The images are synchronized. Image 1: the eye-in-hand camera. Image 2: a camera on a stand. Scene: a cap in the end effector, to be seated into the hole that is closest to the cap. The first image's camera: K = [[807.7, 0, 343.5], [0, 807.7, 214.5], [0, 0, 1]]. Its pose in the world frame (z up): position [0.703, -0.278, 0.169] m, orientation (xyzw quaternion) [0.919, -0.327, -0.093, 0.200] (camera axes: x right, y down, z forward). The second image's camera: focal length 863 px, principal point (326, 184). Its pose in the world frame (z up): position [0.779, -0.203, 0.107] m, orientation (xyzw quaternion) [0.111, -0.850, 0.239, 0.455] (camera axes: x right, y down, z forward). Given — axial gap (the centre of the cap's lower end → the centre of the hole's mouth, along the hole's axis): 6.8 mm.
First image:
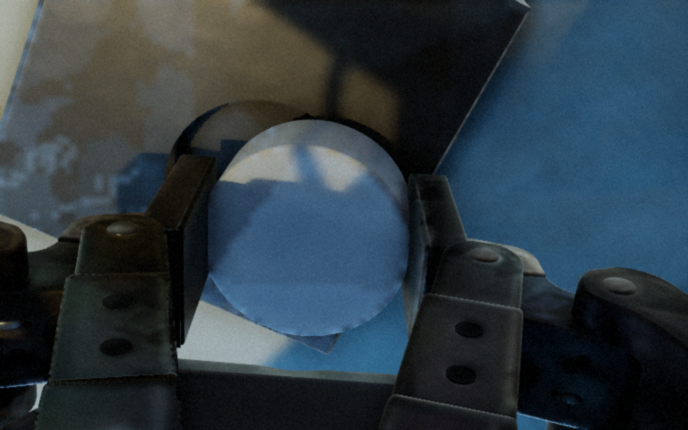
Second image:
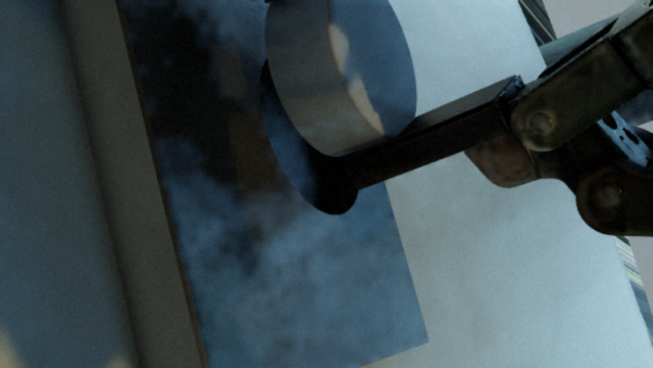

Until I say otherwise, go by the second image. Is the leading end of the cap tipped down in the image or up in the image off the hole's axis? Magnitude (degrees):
4° up
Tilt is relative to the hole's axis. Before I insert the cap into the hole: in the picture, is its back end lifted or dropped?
Dropped
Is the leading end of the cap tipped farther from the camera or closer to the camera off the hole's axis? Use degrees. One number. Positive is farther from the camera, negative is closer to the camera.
1
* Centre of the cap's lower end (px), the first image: (314, 213)
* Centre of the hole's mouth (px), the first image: (260, 192)
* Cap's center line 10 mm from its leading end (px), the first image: (307, 233)
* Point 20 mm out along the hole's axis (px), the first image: (246, 235)
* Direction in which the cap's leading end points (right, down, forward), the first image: [0.10, -0.39, 0.91]
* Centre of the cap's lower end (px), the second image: (316, 72)
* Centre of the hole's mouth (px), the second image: (313, 130)
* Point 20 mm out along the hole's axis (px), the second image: (387, 100)
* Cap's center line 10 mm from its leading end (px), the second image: (354, 58)
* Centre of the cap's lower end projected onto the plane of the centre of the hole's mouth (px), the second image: (292, 83)
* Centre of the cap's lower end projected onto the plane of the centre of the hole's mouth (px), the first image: (317, 199)
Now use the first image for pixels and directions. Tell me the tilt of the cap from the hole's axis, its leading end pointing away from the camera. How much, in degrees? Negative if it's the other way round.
1
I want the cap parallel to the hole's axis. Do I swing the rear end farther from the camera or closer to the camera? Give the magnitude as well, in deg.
1° farther
